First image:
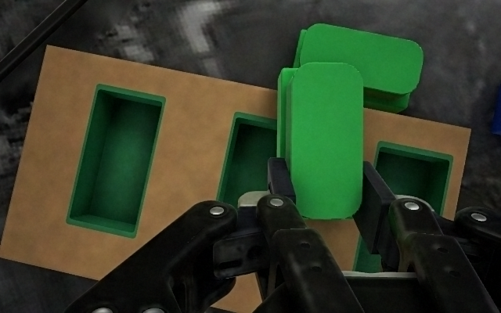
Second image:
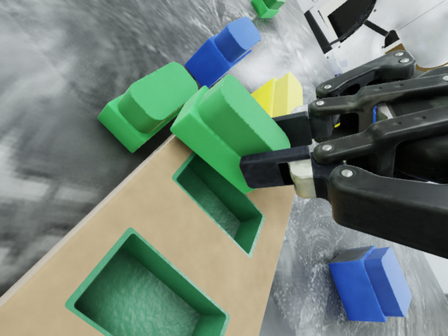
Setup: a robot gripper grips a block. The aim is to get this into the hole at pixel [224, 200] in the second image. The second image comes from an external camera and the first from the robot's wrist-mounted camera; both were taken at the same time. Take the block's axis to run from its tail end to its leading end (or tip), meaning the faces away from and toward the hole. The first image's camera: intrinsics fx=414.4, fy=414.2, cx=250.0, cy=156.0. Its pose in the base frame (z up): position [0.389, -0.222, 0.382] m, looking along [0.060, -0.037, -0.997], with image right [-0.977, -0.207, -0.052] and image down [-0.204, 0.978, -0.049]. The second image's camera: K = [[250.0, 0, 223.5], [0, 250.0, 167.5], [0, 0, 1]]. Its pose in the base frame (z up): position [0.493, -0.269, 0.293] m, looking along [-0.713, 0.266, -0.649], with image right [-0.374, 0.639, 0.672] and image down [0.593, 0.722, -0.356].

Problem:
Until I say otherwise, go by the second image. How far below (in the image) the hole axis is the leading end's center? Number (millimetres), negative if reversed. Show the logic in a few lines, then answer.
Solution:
Leading end at [215, 148], hole at [224, 200]
Gap along the axis ≈ 4.0 mm
Pushed straight in, it lands at [211, 151]
Its miss has a component of 49.4 px toward the top of the picture
Scale that way ≈ 1.59 px/mm
Offset = 49.4 / 1.59 = 31.1 mm
Answer: -31.1
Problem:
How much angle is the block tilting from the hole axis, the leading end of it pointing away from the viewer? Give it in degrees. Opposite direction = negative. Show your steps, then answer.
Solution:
Leading end at [215, 148]
30 mm back along its center line: [252, 125]
If it were straight, that would be at [250, 126]
The difference has a component of 2.1 px away from the viewer
At about 0.93 px/mm, that's 2.1 / 0.93 = 2.3 mm
Its tail end leans asin(2.3 / 30) = 4° that way, so its leading end points toward the viewer
Answer: -4
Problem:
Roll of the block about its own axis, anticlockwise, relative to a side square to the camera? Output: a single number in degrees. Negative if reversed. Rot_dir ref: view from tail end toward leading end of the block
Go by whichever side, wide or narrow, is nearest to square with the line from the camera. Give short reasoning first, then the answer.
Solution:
Across its leading end, its midline runs from [178, 114] to [247, 177]
Square to the camera, that would run from [188, 106] to [242, 189]
So it's rolled about 25° anticlockwise
Answer: +25
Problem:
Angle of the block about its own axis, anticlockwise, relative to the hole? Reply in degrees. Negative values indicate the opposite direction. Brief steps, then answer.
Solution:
Across its leading end, its midline runs from [178, 114] to [247, 177]
Matched to the hole, that would run from [182, 109] to [246, 183]
So it's rolled about 11° anticlockwise
Answer: +11
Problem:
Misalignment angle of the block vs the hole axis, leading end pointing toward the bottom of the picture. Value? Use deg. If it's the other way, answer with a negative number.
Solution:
+1
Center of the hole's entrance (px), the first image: [255, 190]
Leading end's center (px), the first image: [310, 145]
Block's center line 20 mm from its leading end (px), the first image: [319, 143]
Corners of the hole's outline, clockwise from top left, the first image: [236, 116], [303, 130], [275, 265], [207, 249]
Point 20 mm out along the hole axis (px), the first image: [253, 191]
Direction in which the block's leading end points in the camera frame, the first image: [-0.03, 0.03, 1.00]
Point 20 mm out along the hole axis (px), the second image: [248, 190]
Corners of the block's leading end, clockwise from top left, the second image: [186, 101], [250, 162], [244, 195], [169, 130]
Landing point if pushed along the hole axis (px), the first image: [310, 146]
